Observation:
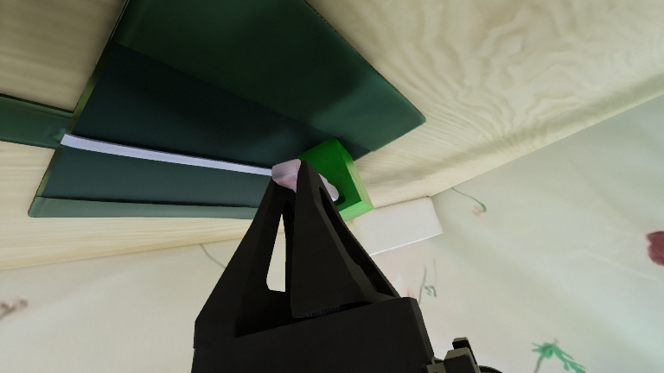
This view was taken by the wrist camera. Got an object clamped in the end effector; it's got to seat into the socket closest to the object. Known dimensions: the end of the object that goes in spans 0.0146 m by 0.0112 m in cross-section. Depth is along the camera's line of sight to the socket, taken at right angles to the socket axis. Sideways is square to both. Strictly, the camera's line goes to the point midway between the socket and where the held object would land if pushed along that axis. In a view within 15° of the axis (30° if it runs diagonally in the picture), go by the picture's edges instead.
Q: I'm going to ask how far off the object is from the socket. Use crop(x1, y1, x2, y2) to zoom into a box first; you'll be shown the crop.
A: crop(280, 150, 380, 250)
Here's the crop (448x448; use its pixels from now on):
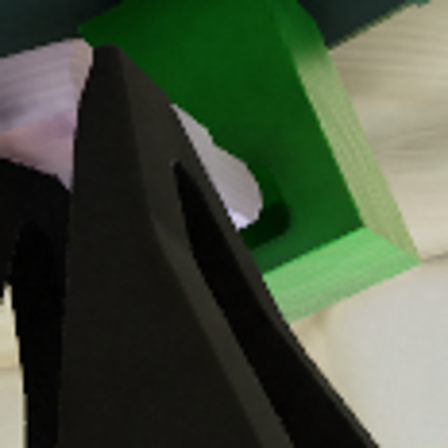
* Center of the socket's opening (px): [239, 215]
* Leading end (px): [222, 206]
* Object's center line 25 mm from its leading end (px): [157, 168]
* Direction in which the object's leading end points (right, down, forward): [0.35, 0.24, 0.91]
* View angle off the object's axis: 24.3 degrees
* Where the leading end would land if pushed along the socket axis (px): [227, 209]

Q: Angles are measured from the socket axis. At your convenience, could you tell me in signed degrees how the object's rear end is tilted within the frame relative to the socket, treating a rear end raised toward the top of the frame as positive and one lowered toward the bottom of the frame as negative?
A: +2.2°

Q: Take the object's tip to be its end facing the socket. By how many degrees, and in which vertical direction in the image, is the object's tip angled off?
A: 2.2° down

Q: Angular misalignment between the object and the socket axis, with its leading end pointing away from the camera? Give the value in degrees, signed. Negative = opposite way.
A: -1.6

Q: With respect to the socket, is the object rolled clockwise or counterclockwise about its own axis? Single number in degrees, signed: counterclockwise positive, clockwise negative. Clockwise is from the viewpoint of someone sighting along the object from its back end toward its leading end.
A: -12.7

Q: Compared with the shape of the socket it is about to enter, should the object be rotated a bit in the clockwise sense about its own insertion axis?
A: No
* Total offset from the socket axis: 2.2 mm
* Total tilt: 2.7 degrees
